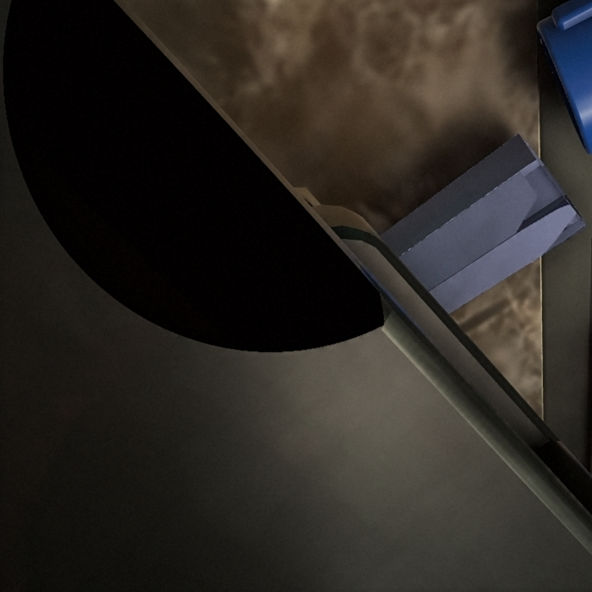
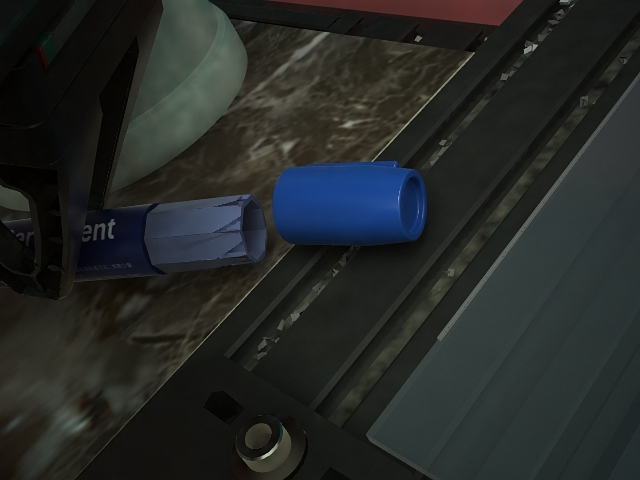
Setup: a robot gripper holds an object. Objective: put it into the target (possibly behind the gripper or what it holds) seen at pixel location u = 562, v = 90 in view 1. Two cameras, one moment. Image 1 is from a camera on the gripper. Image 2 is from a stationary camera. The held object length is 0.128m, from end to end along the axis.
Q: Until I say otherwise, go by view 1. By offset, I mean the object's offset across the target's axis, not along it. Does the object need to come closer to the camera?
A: Yes.
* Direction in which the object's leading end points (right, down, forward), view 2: [0.95, -0.09, -0.31]
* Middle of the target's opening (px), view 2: (293, 205)
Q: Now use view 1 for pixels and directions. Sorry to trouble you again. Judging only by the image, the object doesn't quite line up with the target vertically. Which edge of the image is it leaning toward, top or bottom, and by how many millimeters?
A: Bottom, 11.7 mm
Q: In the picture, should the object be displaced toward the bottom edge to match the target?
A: No
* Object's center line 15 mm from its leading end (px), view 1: (471, 235)
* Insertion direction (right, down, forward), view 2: [0.87, 0.02, -0.50]
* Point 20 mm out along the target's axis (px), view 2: (232, 205)
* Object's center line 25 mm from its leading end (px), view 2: (170, 237)
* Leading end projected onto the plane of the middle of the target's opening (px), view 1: (590, 163)
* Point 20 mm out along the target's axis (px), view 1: (435, 150)
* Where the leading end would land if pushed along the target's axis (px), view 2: (272, 229)
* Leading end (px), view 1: (553, 179)
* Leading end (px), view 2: (254, 229)
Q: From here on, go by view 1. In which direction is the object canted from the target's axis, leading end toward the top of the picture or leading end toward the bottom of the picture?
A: Up
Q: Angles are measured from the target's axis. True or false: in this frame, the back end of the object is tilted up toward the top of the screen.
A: False
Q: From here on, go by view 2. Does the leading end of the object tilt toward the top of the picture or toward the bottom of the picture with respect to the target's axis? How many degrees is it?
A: 6 degrees up
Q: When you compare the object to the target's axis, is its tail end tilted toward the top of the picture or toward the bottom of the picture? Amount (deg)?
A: 6 degrees down
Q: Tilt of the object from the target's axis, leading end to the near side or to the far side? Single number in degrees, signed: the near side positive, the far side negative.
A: -12
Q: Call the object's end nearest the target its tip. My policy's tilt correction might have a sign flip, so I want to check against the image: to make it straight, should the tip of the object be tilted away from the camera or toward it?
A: The tip should be tilted toward the camera.
